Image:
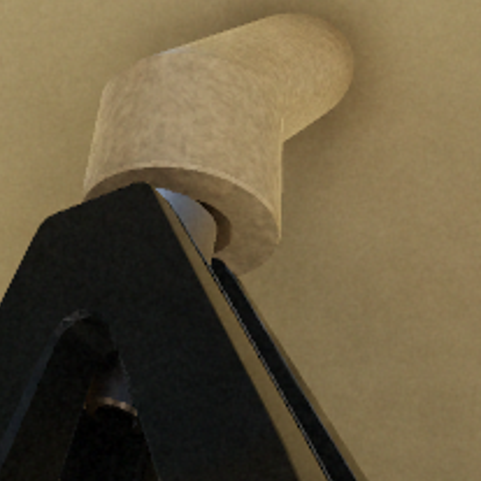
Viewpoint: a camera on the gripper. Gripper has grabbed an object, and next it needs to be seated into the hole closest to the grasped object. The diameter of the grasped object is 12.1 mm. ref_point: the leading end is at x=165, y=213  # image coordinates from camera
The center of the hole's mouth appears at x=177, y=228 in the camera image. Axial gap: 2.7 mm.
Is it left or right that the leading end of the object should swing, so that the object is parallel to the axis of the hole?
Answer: left

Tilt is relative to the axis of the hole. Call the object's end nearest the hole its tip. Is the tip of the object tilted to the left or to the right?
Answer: The tip is tilted to the right.

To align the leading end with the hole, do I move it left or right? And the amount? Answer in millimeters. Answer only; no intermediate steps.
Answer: 1.6 mm right

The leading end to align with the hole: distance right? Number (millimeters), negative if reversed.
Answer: 1.6

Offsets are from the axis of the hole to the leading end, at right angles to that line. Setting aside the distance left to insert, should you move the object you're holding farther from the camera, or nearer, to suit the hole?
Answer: Farther

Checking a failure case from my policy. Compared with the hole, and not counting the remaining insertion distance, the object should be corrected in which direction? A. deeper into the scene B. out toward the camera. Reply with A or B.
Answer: A

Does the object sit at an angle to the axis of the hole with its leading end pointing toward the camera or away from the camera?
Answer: toward

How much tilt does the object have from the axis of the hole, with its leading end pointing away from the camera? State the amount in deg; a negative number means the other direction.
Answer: -3

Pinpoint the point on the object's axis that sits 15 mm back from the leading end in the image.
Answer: x=134, y=336

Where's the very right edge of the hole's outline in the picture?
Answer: x=233, y=236

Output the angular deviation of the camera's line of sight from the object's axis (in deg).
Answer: 59

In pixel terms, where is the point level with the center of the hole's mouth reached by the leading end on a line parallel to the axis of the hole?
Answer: x=168, y=193
